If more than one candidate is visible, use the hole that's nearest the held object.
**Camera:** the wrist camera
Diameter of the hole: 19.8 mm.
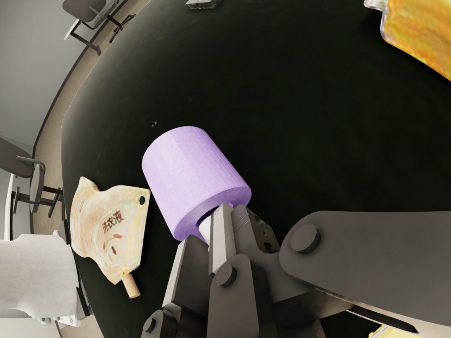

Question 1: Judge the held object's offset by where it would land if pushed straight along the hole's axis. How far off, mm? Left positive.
2 mm

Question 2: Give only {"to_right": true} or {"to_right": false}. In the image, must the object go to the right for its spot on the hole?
{"to_right": true}

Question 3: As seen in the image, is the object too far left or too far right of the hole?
Too far left
